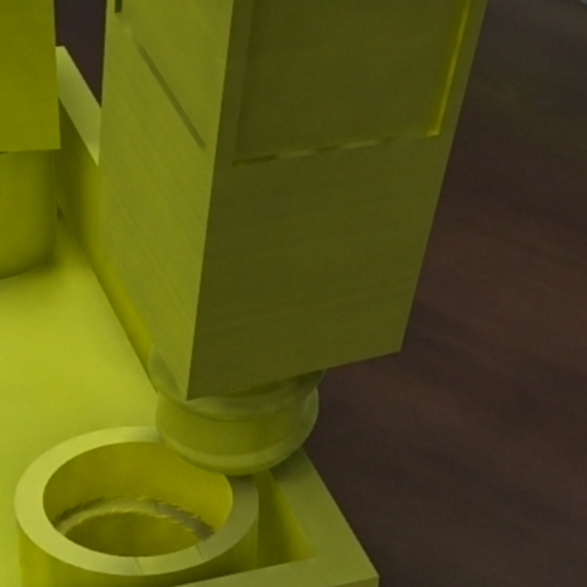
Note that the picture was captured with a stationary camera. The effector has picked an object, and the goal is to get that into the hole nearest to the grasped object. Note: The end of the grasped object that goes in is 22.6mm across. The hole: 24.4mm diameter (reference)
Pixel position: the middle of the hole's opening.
[139, 497]
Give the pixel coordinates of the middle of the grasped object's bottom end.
[228, 424]
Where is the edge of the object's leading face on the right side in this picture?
[302, 428]
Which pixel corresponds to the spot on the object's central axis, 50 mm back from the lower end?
[269, 150]
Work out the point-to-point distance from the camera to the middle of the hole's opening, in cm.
23.7 cm
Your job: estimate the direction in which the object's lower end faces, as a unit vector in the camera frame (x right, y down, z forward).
[-0.29, 0.63, 0.72]
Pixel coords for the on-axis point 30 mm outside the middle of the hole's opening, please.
[135, 313]
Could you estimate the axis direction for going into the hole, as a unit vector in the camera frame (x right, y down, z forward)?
[-0.18, 0.77, 0.62]
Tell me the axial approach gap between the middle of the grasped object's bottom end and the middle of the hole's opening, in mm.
4.0 mm
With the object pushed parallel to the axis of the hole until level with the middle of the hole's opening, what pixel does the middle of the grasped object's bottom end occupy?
[228, 446]
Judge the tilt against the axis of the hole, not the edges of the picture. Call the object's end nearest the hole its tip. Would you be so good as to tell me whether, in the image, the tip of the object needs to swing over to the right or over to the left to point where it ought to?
It needs to swing 4° over to the right.
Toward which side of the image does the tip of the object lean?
Left
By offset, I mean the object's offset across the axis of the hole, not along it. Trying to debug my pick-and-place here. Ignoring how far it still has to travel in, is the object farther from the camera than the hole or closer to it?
Farther
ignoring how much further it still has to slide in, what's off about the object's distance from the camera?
it's too far
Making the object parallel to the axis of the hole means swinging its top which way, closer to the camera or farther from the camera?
Farther
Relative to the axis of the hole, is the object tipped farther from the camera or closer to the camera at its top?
Closer
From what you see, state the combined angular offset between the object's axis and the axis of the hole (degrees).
12°
